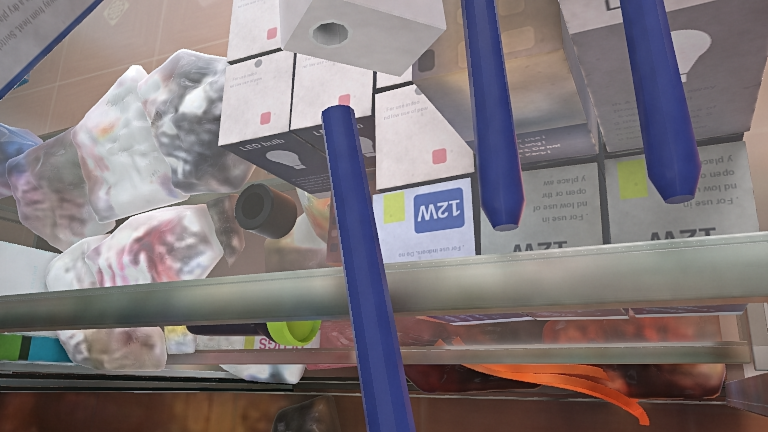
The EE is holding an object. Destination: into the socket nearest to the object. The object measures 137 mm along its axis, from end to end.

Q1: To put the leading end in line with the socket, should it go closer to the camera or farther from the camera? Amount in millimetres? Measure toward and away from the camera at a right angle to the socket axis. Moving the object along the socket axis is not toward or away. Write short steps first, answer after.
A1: Leading end at (337, 113), socket at (330, 34)
Gap along the axis ≈ 26.3 mm
Pushed straight in, it lands at (329, 20)
Its miss has a component of 13.9 px closer to the camera
Scale that way ≈ 2.54 px/mm
Offset = 13.9 / 2.54 = 5.5 mm
Answer: 5.5 mm farther
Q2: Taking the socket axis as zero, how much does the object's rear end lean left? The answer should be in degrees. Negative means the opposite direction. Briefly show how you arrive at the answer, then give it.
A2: Leading end at (337, 113)
50 mm back along its center line: (373, 325)
If it were straight, that would be at (355, 327)
The difference has a component of 18.2 px right
At about 4.87 px/mm, that's 18.2 / 4.87 = 3.7 mm
Its rear end leans asin(3.7 / 50) = 4° that way, so its leading end points left
Answer: -4
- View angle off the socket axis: 53 degrees
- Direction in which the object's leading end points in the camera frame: [-0.17, -0.93, 0.33]
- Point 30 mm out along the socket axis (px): (339, 138)
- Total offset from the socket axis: 5.5 mm
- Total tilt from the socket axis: 4 degrees
